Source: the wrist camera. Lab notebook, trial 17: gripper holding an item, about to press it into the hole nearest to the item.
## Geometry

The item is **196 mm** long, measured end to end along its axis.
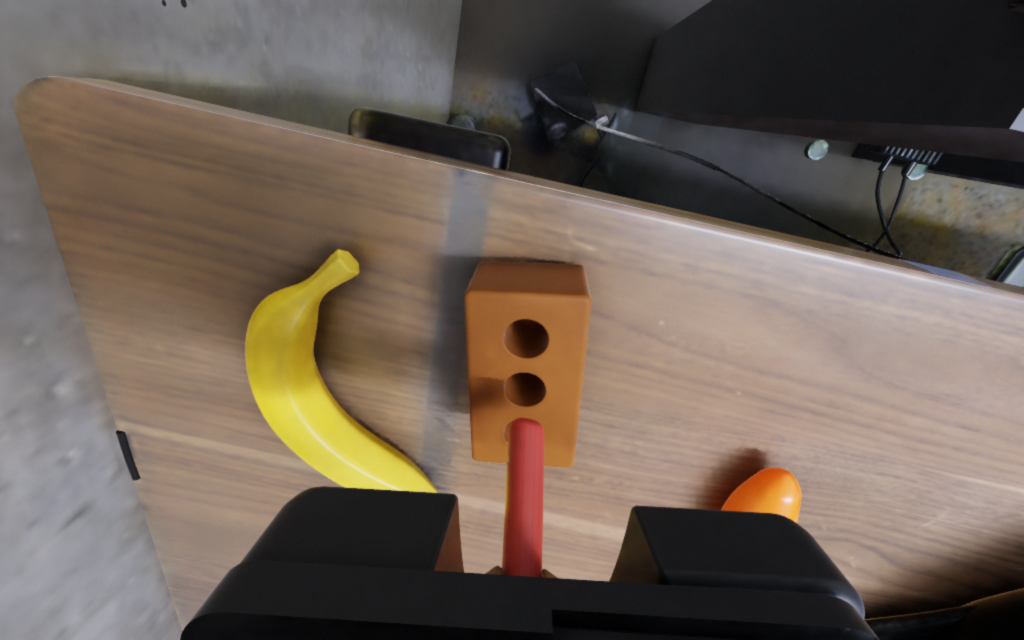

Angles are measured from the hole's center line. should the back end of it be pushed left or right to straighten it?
right

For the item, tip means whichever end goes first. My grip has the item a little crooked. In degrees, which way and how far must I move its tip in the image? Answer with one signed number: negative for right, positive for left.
2°

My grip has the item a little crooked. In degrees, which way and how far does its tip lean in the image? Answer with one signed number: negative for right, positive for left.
-2°

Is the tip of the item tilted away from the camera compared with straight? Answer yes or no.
no

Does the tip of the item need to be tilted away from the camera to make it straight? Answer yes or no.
yes

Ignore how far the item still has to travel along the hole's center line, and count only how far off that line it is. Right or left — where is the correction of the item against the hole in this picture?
Left
